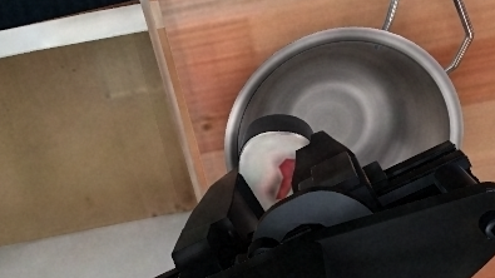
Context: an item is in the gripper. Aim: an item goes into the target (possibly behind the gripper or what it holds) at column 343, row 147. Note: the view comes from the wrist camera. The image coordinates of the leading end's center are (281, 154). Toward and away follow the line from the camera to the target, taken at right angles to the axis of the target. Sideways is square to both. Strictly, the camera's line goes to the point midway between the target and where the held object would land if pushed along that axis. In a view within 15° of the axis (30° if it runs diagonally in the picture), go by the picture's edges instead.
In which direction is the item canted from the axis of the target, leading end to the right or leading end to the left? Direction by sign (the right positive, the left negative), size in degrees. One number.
6
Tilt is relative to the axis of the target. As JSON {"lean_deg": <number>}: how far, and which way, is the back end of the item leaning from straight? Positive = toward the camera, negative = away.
{"lean_deg": 4}
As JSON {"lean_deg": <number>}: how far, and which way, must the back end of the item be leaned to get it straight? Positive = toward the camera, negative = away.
{"lean_deg": -4}
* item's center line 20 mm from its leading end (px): (281, 176)
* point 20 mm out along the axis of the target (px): (358, 169)
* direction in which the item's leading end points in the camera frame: [0.09, -0.28, 0.95]
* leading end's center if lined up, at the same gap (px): (345, 150)
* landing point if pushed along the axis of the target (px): (280, 151)
